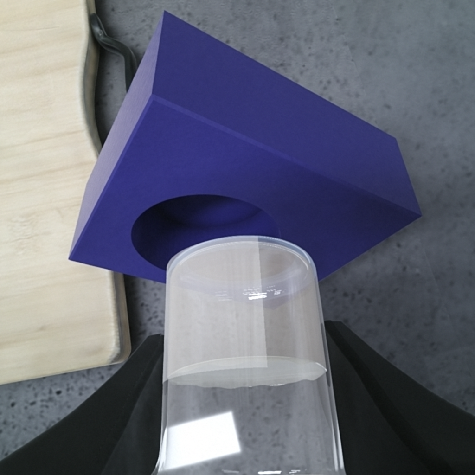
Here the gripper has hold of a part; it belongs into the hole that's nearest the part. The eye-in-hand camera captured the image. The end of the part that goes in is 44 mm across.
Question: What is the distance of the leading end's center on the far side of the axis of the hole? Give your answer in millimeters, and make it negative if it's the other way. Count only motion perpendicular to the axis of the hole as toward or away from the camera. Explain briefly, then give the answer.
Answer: Leading end at [240, 261], hole at [206, 242]
Gap along the axis ≈ 5.9 mm
Pushed straight in, it lands at [240, 245]
Its miss has a component of 3.1 px away from the camera
Scale that way ≈ 1.78 px/mm
Offset = 3.1 / 1.78 = 1.7 mm
Answer: 1.7
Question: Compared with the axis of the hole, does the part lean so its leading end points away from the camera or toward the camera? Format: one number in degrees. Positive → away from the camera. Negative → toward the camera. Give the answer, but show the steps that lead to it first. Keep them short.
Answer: If it were straight, the part would be seen about 59° from end-on
It's seen about 67° from end-on
Its tail end leans 67 - 59 = 8° away from the camera, so its leading end points toward the camera
Answer: -8
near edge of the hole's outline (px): [203, 194]
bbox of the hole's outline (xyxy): [131, 194, 280, 278]
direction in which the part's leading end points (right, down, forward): [-0.04, -0.89, 0.45]
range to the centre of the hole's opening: 12.7 cm
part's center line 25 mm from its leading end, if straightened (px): [243, 341]
